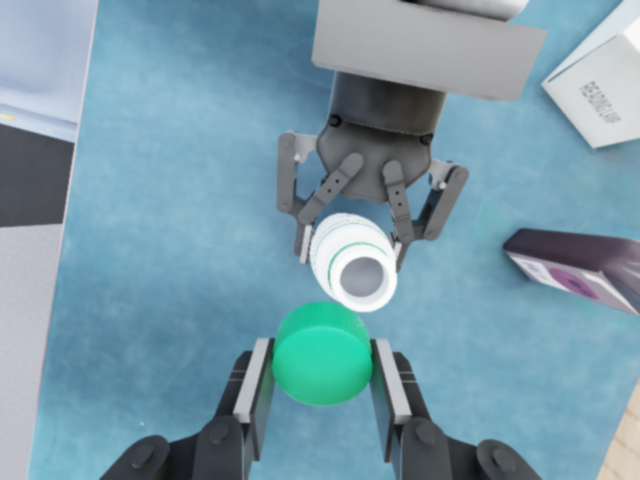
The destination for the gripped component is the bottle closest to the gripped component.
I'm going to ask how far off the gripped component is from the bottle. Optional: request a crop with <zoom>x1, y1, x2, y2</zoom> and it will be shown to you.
<zoom>190, 210, 440, 460</zoom>
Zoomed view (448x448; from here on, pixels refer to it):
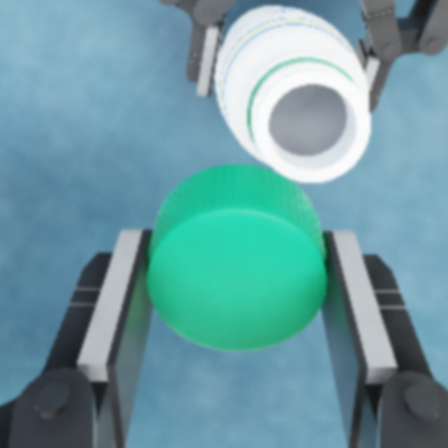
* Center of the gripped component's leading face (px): (237, 235)
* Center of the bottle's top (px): (312, 127)
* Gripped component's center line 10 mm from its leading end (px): (237, 264)
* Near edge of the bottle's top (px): (300, 70)
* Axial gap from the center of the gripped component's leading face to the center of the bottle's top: 23.3 mm
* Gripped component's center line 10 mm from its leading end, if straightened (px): (237, 255)
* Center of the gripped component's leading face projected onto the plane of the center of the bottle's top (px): (237, 199)
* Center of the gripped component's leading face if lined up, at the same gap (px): (325, 151)
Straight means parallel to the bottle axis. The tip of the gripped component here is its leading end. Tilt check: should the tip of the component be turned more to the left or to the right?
left
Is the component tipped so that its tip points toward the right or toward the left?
Its tip points toward the right.
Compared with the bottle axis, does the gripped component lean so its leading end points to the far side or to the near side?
Near side
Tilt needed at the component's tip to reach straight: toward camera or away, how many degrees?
Away, 13°
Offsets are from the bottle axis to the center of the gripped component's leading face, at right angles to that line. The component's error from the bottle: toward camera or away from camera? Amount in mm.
Away from camera, 16.7 mm.
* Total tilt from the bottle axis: 13°
